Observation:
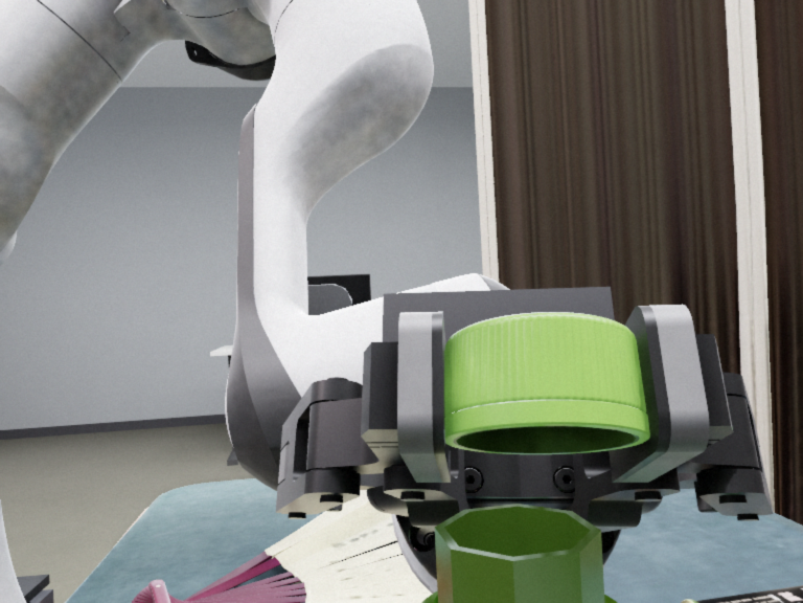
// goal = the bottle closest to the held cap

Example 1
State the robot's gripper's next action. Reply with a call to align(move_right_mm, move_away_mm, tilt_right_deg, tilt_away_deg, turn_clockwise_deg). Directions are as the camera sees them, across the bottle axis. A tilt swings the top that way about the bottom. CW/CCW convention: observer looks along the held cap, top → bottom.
align(-4.9, 0.4, 0, -21, 0)

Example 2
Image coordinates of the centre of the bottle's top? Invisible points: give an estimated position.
[515, 528]

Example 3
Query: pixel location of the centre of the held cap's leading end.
[543, 441]

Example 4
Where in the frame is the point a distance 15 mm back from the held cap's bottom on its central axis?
[537, 345]

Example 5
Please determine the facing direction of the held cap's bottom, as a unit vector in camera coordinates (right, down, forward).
[-0.01, 0.94, -0.35]

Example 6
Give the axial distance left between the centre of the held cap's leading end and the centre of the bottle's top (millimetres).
13.3 mm

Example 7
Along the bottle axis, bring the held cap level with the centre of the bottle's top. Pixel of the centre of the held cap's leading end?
[548, 529]
